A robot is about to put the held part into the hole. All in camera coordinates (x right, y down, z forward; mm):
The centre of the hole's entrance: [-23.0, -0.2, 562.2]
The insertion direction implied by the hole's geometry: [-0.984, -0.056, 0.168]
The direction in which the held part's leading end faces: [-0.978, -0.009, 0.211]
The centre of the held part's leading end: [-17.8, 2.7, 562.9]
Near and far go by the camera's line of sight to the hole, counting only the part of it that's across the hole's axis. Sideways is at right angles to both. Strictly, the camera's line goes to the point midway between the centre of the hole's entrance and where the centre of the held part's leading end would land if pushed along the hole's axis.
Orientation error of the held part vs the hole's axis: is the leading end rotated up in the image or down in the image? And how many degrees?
3° down

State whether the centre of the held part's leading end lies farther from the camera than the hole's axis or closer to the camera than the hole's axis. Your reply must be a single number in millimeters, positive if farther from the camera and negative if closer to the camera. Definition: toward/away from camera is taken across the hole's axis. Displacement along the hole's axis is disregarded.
2

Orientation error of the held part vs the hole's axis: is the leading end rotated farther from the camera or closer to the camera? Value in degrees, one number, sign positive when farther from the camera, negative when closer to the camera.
3

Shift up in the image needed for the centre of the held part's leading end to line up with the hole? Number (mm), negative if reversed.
3
